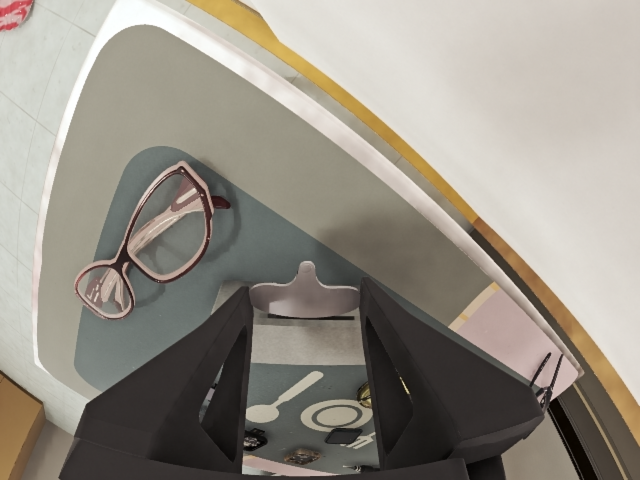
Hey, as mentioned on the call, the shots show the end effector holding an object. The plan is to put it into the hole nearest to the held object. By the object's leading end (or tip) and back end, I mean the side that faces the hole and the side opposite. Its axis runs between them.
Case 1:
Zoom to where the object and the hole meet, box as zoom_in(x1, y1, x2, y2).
zoom_in(200, 190, 440, 430)
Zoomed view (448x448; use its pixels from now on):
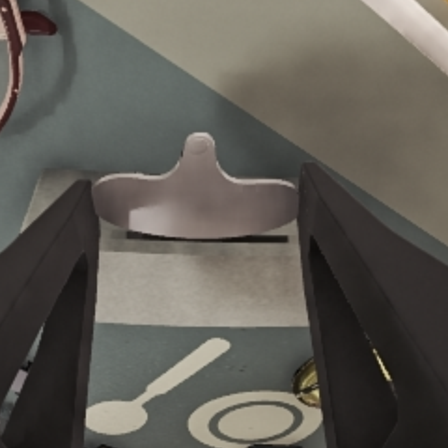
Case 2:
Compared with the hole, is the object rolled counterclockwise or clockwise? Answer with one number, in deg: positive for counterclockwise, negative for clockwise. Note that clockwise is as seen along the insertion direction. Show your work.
Across its leading end, its midline runs from [137, 234] to [247, 237]
Matched to the hole, that would run from [137, 233] to [247, 238]
So it's rolled about 1° counterclockwise
Answer: 1
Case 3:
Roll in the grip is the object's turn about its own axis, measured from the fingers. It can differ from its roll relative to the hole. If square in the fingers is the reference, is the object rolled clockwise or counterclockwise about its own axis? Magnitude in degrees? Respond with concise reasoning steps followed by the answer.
Across its leading end, its midline runs from [137, 234] to [247, 237]
Square in the fingers, that would run from [137, 233] to [247, 238]
So it's rolled about 1° counterclockwise
Answer: 1° counterclockwise
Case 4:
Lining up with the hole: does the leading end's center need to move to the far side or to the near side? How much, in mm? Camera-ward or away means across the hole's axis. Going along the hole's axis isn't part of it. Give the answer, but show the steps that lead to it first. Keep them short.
Leading end at [192, 236], hole at [207, 238]
Gap along the axis ≈ 24.1 mm
Pushed straight in, it lands at [189, 307]
Its miss has a component of 70.1 px to the near side
Scale that way ≈ 2.79 px/mm
Offset = 70.1 / 2.79 = 25.1 mm
Answer: 25.1 mm to the far side
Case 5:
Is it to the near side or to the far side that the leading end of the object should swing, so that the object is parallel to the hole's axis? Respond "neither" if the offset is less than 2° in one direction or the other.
near side
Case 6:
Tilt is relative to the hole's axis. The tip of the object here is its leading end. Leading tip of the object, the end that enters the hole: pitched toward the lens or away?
Away
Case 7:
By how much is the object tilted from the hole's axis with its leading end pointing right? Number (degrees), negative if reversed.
-1
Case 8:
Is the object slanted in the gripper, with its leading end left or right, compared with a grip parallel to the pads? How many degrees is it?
5° left
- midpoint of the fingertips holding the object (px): [196, 194]
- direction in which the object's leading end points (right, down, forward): [-0.09, 0.84, 0.53]
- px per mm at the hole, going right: 3.7
